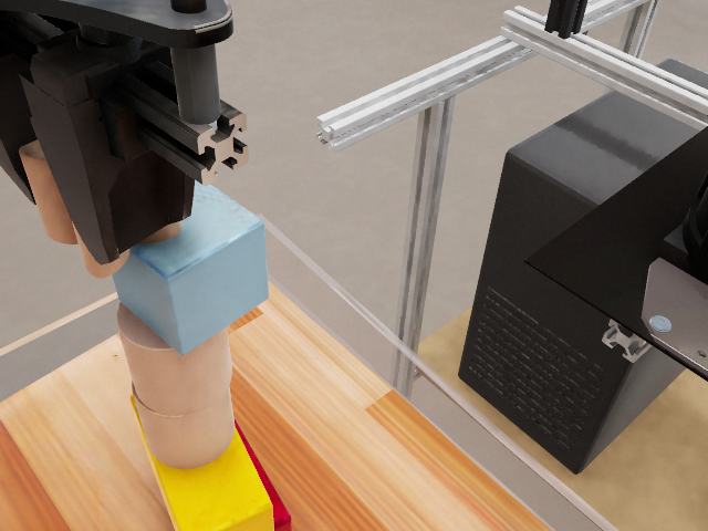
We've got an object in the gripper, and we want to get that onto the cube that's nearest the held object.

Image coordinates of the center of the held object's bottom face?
(114, 229)
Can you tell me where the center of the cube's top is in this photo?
(181, 220)
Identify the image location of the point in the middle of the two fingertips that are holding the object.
(97, 205)
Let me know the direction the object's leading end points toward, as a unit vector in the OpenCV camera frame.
[-0.05, 0.71, 0.70]
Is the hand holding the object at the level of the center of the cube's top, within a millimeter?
yes
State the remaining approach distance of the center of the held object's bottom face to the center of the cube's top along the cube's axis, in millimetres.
0.6 mm
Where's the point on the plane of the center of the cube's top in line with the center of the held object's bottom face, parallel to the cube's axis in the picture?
(114, 231)
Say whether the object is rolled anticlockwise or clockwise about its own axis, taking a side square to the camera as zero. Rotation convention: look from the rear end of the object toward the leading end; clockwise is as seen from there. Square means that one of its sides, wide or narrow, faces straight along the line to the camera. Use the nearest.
anticlockwise
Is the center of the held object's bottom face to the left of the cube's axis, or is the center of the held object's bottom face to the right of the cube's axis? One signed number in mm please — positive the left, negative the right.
16.2
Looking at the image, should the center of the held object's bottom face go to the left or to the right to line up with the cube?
right
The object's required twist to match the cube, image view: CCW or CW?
CW
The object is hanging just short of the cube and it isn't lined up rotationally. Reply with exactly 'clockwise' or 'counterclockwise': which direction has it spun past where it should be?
counterclockwise
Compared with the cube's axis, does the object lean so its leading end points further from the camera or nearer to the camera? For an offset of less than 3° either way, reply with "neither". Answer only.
neither
